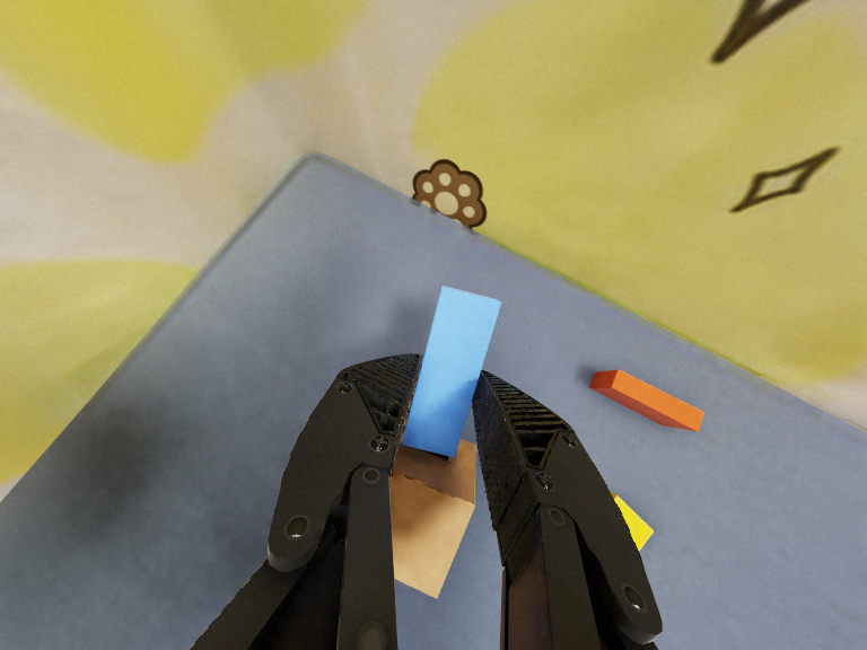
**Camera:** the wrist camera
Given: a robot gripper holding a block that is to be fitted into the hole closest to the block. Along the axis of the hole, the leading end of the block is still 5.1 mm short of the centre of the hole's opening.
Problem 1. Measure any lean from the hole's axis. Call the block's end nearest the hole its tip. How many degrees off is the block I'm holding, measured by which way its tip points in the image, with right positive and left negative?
3.4°
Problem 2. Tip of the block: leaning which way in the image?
Right
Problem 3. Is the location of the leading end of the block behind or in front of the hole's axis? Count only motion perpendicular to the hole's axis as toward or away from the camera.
In front
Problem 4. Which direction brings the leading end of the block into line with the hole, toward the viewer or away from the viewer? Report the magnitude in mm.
Away, 7.4 mm
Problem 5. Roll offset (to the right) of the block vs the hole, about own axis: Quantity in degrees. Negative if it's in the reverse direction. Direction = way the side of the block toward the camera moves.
7.7
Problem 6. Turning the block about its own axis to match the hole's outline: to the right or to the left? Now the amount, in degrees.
Left, 7.7°
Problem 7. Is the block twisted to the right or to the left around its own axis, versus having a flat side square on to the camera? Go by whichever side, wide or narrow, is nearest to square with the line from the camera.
Right
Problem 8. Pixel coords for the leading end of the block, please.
[428, 443]
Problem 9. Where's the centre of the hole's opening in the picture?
[427, 442]
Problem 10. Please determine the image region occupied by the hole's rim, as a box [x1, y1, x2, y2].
[399, 426, 453, 462]
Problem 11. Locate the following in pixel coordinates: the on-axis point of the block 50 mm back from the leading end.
[452, 357]
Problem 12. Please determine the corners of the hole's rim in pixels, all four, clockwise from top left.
[407, 426], [453, 444], [451, 462], [399, 441]
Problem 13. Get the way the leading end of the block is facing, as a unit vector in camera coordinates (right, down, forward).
[-0.24, 0.95, 0.19]
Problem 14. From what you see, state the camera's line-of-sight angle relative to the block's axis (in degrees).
55.2°
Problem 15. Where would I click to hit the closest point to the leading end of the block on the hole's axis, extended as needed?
[430, 435]
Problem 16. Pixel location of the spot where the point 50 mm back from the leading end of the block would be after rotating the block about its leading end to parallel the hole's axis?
[458, 359]
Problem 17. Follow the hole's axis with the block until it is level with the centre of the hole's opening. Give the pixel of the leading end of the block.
[425, 451]
